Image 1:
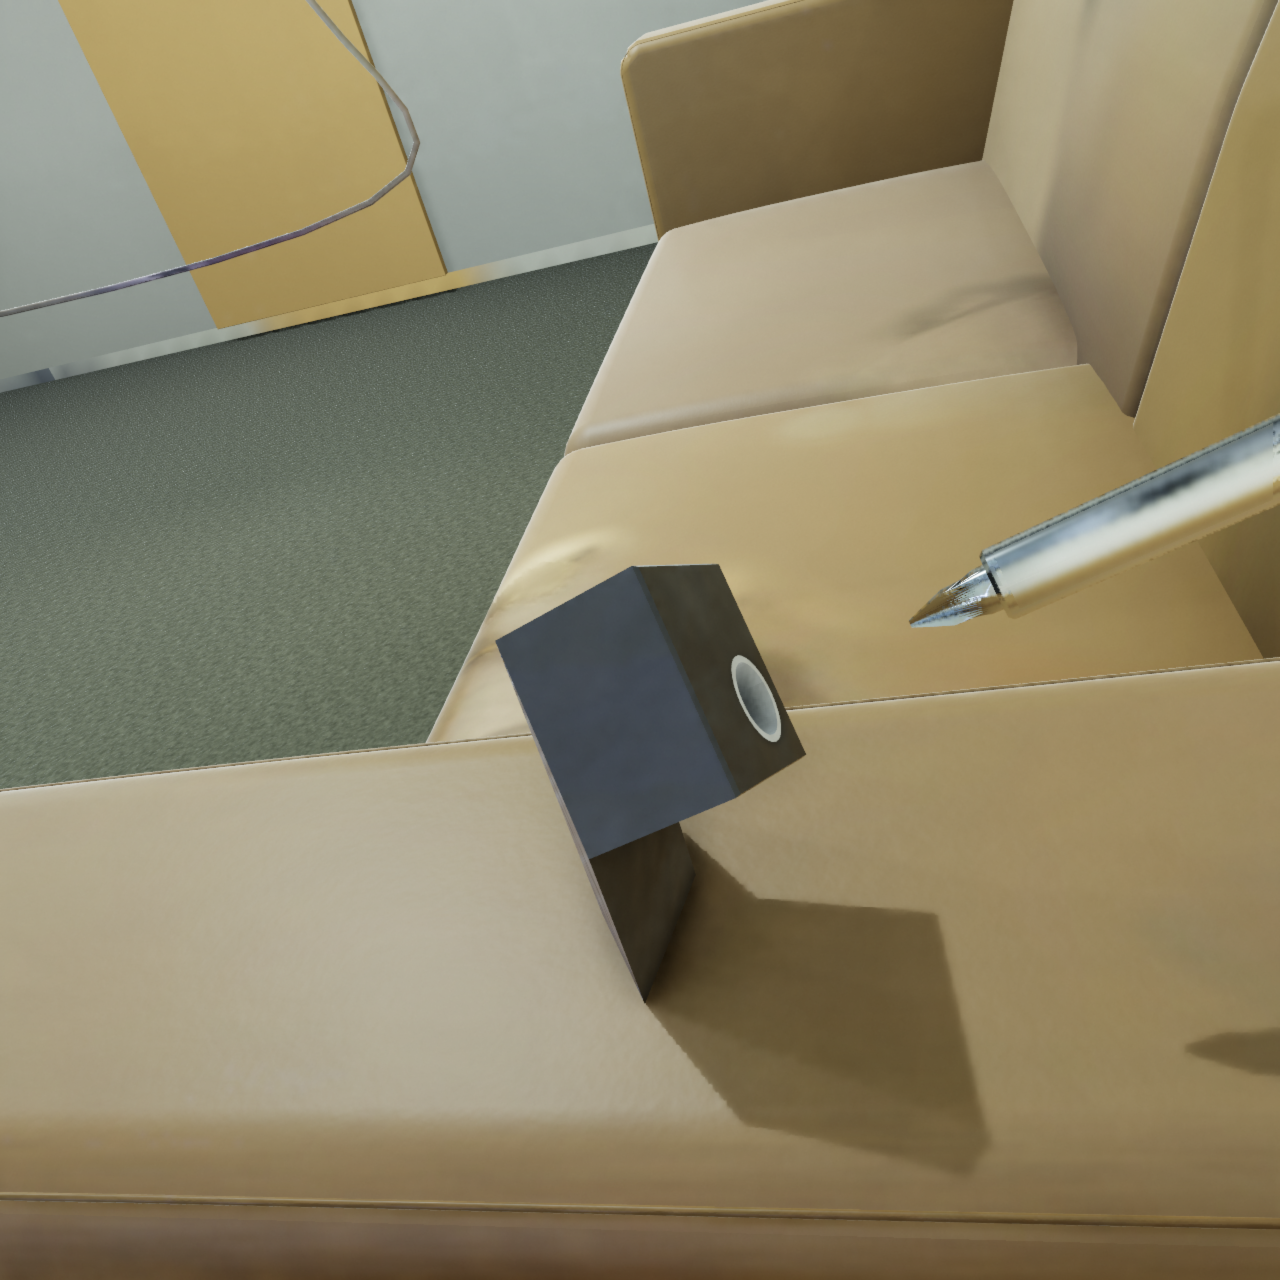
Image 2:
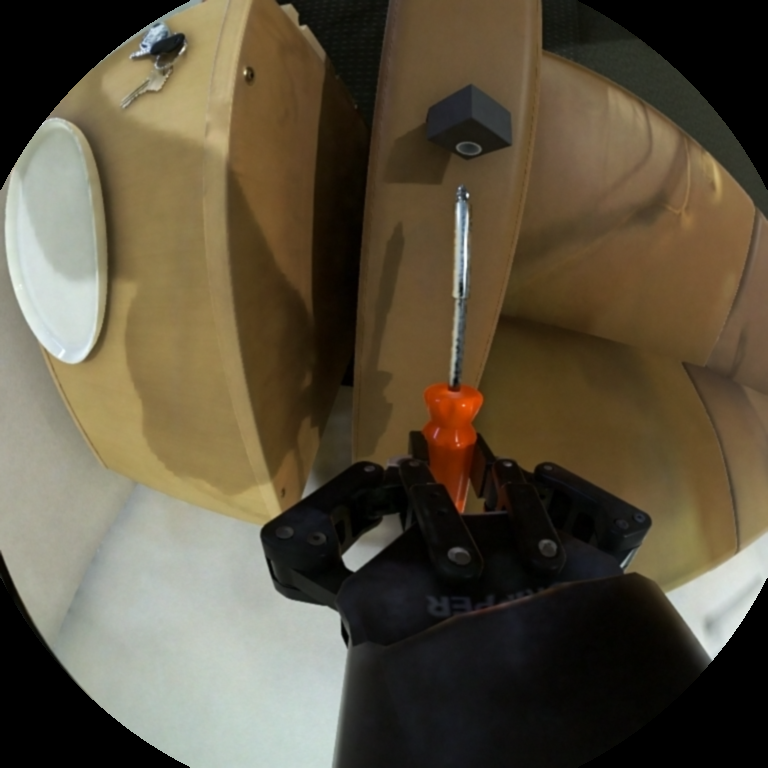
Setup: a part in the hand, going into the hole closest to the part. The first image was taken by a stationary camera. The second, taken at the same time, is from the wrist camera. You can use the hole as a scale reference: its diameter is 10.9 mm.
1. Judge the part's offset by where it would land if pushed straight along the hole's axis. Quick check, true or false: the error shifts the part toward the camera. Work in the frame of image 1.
True

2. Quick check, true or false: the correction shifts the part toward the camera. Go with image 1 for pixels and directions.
False

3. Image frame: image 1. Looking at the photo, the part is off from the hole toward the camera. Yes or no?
Yes

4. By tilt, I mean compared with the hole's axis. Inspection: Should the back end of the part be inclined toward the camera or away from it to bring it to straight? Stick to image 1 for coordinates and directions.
The back end should be inclined 5° toward the camera.

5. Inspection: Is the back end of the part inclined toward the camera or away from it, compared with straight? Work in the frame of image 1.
The back end is inclined 5° away from the camera.

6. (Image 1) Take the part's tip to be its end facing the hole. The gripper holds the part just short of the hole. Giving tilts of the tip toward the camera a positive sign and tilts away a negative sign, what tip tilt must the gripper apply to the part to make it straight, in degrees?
-5°
